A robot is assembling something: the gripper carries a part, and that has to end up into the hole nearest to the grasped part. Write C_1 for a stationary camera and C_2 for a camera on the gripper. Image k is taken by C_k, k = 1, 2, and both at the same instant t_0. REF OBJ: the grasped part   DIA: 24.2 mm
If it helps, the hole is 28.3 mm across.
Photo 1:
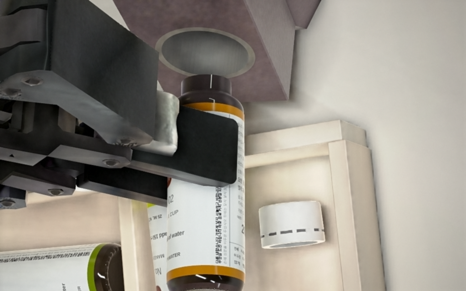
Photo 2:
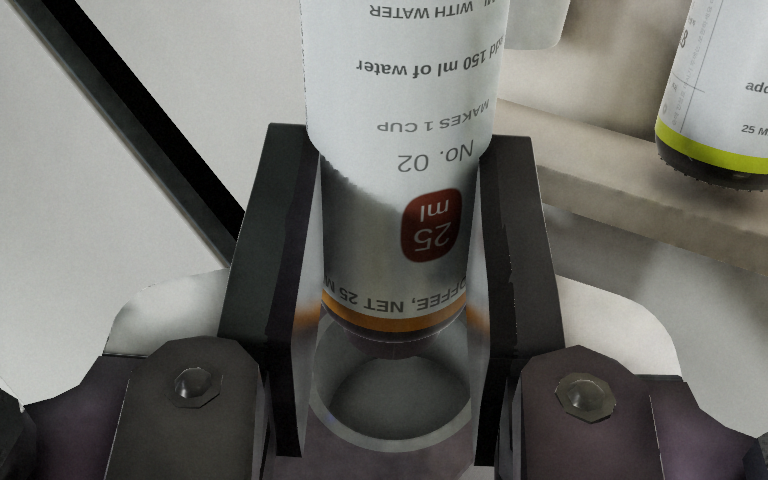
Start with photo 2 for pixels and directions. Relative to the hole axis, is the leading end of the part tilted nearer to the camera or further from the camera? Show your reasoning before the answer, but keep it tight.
If it were straight, the part would be seen about 33° from end-on
It's seen about 42° from end-on
Its rear end leans 42 - 33 = 9° further from the camera, so its leading end points nearer to the camera
=> Nearer

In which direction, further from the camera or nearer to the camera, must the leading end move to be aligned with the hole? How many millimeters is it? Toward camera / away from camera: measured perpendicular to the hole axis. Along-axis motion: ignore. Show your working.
Photo 2: leading end at [391, 321], hole at [395, 362]
Photo 1: leading end at [206, 83], hole at [205, 54]
Let g be the gap along the axis, d the offset away from photo 2's camera, and s the offset to the right in photo 2
s ≈ -0.1 mm
In photo 2 it looks 6.6 mm out along the axis: 0.5 g + 0.87 d = 6.6
In photo 1 it looks 9.3 mm out along the axis: 0.86 g + 0.21 d + 0.46 s = 9.3
Solving: g = 10.5 mm, d = 1.6 mm
=> Nearer, 1.6 mm

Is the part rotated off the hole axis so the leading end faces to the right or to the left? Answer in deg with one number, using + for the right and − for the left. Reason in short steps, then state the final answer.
Leading end at [391, 321]
50 mm back along its center line: [402, 39]
If it were straight, that would be at [372, 78]
The difference has a component of 34.2 px to the right
At about 8.6 px/mm, that's 34.2 / 8.6 = 4.0 mm
Its rear end leans asin(4.0 / 50) = 5° that way, so its leading end points to the left
=> -5
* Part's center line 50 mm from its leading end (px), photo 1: [205, 233]
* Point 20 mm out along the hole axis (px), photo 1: [198, 108]
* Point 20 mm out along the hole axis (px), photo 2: [390, 296]
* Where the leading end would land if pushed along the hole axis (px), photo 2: [394, 354]
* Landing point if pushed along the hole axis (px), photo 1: [209, 55]
